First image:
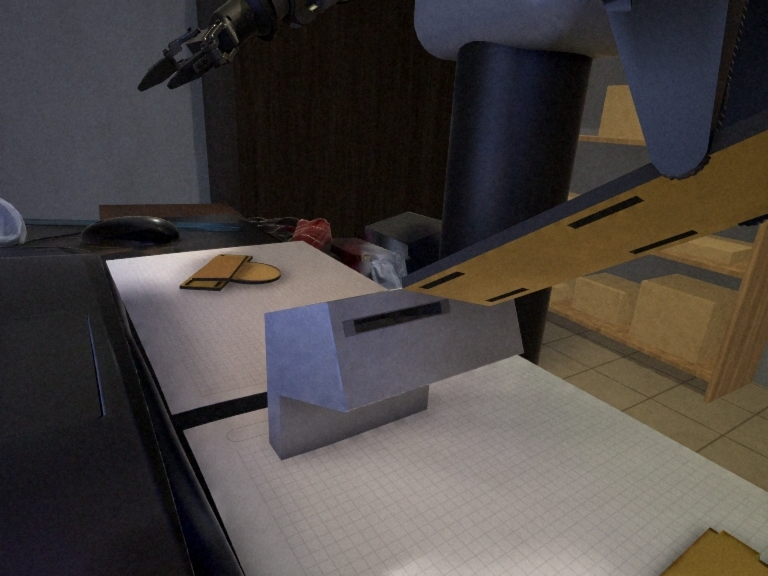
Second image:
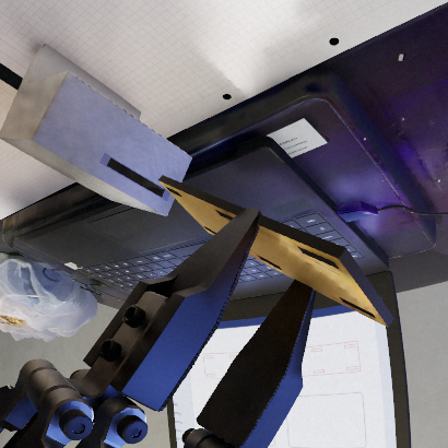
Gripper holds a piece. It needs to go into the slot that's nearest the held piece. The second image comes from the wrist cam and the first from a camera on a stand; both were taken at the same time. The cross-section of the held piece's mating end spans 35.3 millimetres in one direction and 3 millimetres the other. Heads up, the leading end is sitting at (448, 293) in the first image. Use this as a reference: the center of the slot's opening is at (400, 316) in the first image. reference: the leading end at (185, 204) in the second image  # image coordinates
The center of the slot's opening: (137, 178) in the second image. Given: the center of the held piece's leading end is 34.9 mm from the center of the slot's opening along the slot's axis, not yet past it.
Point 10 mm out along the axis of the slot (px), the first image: (417, 315)
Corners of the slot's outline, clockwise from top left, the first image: (353, 320), (439, 301), (442, 313), (355, 333)
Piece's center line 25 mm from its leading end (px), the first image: (523, 264)
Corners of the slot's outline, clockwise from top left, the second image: (110, 157), (165, 189), (161, 197), (106, 165)
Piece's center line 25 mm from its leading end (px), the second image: (213, 218)
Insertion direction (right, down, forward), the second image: [-0.62, -0.01, 0.79]
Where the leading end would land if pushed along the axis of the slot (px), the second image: (141, 194)
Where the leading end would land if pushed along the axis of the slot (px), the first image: (382, 302)

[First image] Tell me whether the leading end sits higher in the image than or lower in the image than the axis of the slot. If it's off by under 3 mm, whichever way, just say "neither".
Higher

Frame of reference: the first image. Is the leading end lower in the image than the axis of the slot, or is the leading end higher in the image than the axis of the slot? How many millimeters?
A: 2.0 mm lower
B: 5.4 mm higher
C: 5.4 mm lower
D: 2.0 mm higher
B

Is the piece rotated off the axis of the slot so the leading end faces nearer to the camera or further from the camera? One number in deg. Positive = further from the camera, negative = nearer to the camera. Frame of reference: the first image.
-9

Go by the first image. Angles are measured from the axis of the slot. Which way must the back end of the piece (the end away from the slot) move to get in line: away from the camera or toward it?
Toward it

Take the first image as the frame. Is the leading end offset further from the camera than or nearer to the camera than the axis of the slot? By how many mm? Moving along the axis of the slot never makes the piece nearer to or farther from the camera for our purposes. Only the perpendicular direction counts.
6.6 mm nearer

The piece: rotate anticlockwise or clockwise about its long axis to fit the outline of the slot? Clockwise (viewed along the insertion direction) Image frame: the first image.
Anticlockwise

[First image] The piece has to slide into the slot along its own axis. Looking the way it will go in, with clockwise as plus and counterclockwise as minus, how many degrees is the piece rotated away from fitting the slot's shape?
+16°

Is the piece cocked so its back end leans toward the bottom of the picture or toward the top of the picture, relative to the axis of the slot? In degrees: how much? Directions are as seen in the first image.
10° up

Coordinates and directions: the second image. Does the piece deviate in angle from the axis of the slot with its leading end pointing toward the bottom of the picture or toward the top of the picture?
Up

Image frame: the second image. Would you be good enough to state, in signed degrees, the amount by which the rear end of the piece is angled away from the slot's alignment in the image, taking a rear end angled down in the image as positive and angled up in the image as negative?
+6°

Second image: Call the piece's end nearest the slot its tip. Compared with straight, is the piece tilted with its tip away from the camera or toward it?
It's tilted with its tip away from the camera.

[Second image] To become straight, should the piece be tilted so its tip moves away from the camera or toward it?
It should be tilted so its tip moves toward the camera.
